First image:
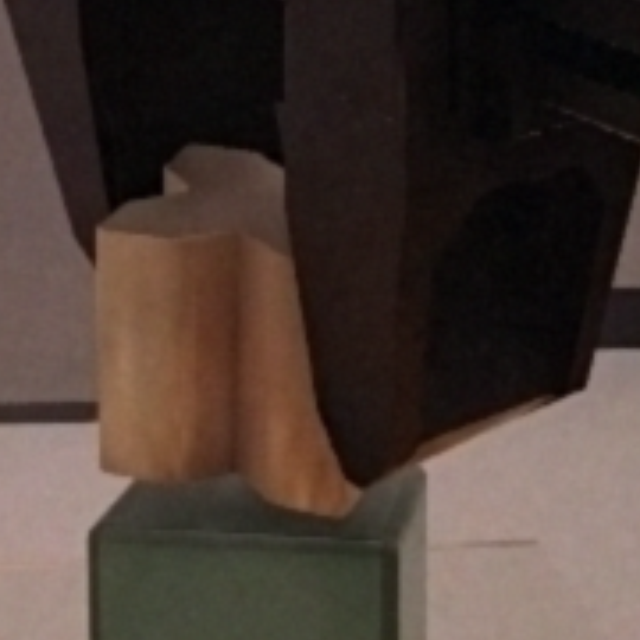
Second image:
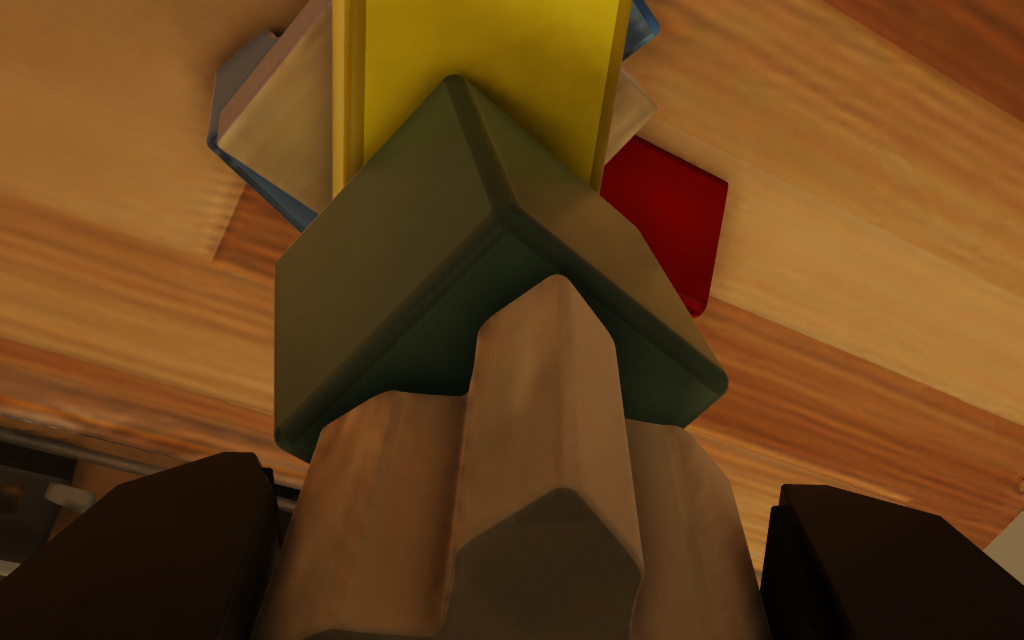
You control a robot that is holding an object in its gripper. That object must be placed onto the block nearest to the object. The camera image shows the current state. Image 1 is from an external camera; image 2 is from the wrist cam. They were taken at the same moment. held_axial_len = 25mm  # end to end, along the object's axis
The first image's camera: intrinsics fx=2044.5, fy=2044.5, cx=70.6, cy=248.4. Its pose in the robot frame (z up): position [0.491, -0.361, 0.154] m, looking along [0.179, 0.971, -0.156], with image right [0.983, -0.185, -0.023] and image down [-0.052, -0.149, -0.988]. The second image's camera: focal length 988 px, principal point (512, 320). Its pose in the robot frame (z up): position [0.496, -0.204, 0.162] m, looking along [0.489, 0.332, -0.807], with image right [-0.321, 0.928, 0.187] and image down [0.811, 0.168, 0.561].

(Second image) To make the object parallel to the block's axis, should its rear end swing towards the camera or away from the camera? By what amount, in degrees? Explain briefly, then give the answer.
If it were straight, the object would be seen about 44° from end-on
It's seen about 36° from end-on
Its rear end leans 44 - 36 = 8° towards the camera, so its leading end points away from the camera
Answer: away, 8°
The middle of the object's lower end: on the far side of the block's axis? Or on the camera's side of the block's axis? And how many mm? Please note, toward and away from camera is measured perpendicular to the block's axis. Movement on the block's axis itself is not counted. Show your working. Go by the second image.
The second image: leading end at (525, 458), block at (512, 419)
The first image: leading end at (261, 438), block at (264, 491)
Let g be the gap along the axis, d the offset away from the second image's camera, and s the offset to the right in the second image
s ≈ 0.1 mm
In the second image it looks 3.3 mm out along the axis: 0.67 g + 0.75 d = 3.3
In the first image it looks 5.1 mm out along the axis: 0.96 g + 0.2 d + 0.18 s = 5.1
Solving: g = 5.4 mm, d = -0.4 mm
Answer: camera's side, 0.4 mm
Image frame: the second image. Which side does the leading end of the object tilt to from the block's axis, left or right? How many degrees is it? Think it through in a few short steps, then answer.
Leading end at (525, 458)
10 mm back along its center line: (523, 541)
If it were straight, that would be at (552, 550)
The difference has a component of 25.2 px left
At about 13.75 px/mm, that's 25.2 / 13.75 = 1.8 mm
Its rear end leans asin(1.8 / 10) = 10° that way, so its leading end points right
Answer: right, 10°
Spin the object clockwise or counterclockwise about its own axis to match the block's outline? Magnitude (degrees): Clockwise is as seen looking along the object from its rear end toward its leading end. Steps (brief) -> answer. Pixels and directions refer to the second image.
Across its leading end, its midline runs from (409, 528) to (653, 382)
Matched to the block, that would run from (425, 541) to (638, 366)
So it's rolled about 9° clockwise
Answer: counterclockwise, 9°
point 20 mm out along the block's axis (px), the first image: (262, 290)
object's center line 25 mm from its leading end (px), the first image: (266, 200)
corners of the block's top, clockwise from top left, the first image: (152, 447), (427, 459), (398, 543), (83, 526)
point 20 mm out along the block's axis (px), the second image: (566, 604)
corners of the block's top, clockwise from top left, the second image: (507, 205), (741, 391), (516, 580), (265, 450)
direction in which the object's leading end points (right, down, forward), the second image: [0.03, -0.47, 0.88]
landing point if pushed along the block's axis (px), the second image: (513, 417)
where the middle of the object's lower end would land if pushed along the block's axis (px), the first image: (261, 491)
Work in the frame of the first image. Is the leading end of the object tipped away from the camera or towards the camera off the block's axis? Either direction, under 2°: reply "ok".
away
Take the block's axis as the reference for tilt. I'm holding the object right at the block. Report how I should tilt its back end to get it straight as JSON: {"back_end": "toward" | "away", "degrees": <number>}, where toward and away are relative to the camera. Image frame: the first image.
{"back_end": "away", "degrees": 14}
